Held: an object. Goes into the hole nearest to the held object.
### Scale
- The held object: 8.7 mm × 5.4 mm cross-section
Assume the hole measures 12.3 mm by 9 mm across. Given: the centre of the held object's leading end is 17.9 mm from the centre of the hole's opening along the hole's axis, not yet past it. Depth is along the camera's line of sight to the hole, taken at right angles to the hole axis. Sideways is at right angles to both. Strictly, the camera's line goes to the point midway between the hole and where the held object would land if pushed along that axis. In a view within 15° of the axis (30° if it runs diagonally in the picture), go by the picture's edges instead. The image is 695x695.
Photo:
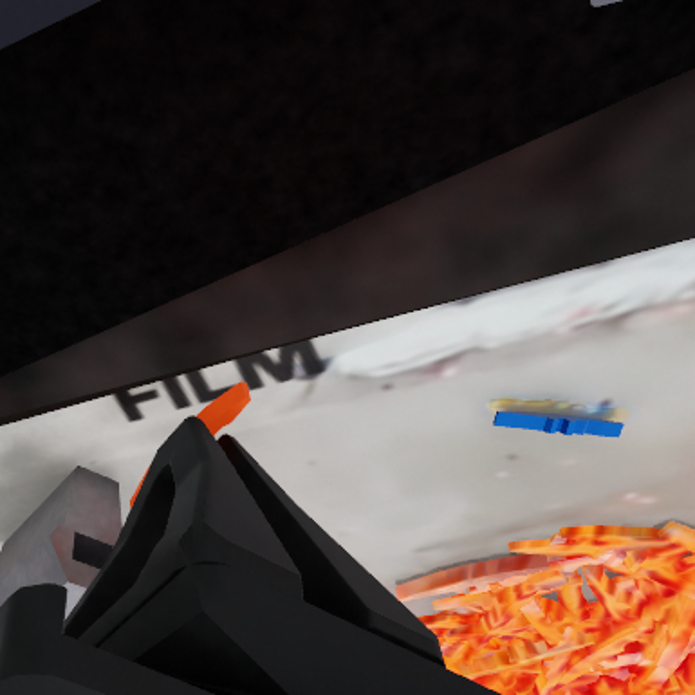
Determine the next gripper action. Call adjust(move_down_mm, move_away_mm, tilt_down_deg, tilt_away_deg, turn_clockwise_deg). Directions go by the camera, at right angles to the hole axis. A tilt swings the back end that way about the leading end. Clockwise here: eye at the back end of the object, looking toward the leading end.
adjust(1.7, -4.3, 3, -5, 5)
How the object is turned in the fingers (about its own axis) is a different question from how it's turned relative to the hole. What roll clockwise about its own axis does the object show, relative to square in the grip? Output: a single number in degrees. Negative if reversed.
-9.6
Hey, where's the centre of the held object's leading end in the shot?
[132, 509]
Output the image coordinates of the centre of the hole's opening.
[93, 552]
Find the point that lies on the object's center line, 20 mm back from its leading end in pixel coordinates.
[176, 464]
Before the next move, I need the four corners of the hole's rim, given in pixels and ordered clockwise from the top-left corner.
[74, 531], [112, 546], [111, 573], [72, 559]
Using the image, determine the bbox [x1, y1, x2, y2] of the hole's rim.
[72, 531, 112, 573]
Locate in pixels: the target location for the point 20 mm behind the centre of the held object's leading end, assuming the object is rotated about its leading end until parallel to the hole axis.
[176, 471]
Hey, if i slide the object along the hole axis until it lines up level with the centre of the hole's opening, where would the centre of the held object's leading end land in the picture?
[97, 540]
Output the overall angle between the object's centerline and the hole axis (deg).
5.9
